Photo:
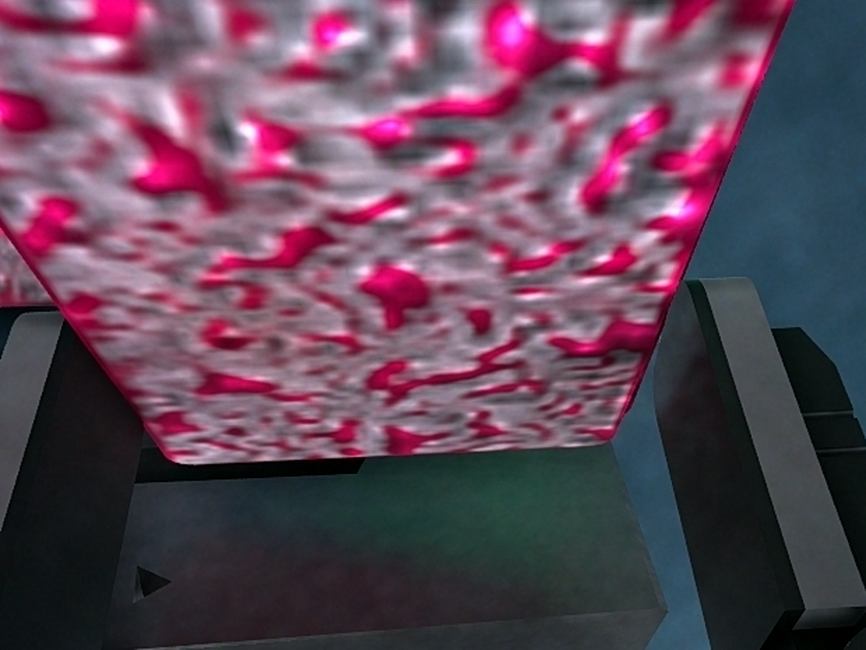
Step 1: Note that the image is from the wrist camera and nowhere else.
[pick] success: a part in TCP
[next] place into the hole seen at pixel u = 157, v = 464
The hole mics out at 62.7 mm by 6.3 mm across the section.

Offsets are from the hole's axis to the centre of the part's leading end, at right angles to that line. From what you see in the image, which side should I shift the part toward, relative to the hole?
The left

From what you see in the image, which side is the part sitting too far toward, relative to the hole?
The right

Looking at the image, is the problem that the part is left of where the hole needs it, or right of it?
It's right of it.

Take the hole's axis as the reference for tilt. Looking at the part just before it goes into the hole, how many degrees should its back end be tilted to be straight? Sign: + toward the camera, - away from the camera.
-15°

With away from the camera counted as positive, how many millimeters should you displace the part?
7.0 mm

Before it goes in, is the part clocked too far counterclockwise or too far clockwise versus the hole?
clockwise

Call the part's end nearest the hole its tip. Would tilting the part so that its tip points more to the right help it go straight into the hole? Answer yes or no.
no

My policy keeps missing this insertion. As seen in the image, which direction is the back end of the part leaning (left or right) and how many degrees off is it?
Left, 10 degrees
